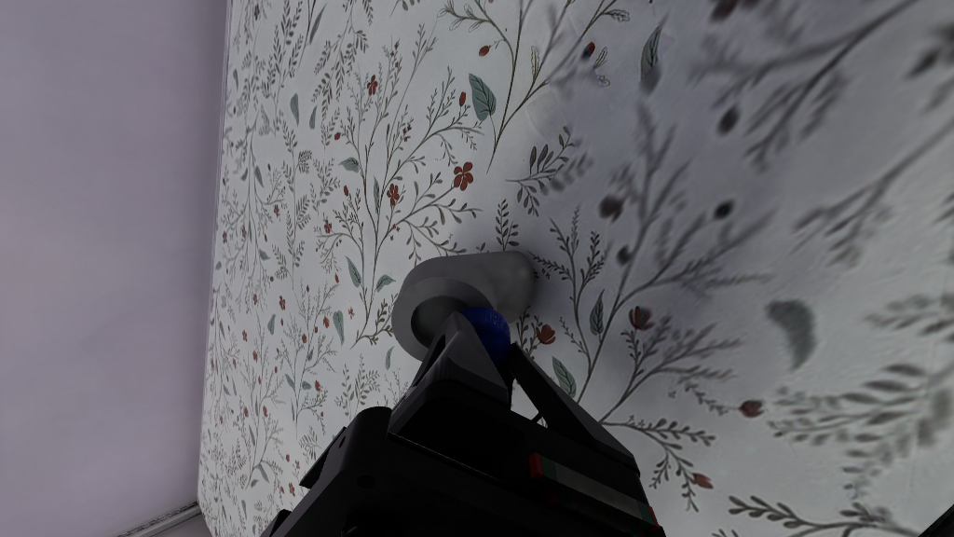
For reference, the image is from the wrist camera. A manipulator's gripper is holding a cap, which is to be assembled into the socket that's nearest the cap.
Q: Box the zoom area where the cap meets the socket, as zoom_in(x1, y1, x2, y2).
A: zoom_in(360, 290, 580, 510)
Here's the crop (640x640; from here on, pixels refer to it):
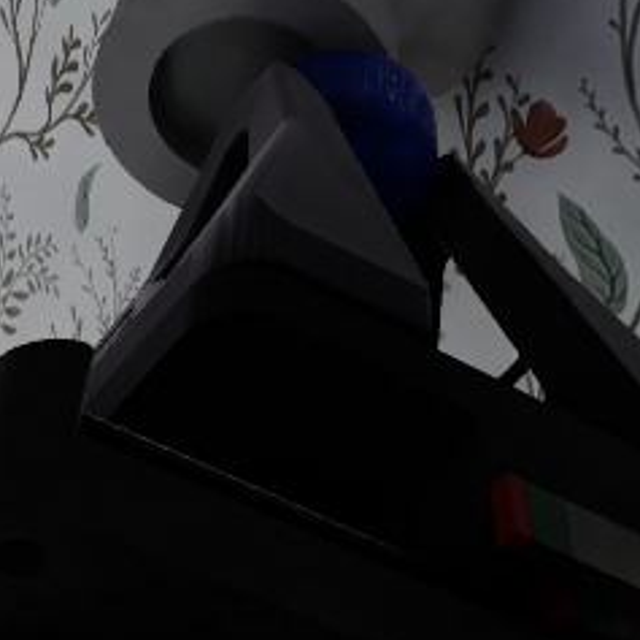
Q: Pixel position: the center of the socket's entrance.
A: [245, 102]
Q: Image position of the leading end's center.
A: [343, 124]
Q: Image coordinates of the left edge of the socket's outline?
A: [148, 94]
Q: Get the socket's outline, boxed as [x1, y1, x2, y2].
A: [148, 17, 342, 181]
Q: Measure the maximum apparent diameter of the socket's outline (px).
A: 195 px
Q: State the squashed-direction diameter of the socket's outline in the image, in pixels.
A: 164 px
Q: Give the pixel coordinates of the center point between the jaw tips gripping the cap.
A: [346, 144]
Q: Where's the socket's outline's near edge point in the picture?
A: [251, 17]
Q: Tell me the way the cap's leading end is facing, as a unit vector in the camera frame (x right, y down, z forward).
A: [0.00, -0.48, 0.87]
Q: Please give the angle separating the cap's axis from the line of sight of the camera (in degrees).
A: 38°
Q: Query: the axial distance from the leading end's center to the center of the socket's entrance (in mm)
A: 2 mm
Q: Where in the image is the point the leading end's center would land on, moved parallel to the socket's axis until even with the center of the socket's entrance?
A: [344, 118]
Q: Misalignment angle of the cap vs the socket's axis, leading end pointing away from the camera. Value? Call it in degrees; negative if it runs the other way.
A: -4
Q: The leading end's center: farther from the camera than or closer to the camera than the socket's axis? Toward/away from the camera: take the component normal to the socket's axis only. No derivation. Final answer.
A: Farther
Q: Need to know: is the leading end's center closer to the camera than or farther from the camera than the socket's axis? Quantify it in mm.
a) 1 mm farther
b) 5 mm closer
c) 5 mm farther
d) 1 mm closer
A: a
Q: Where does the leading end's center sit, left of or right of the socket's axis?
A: Right
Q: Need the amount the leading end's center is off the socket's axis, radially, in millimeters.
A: 16 mm
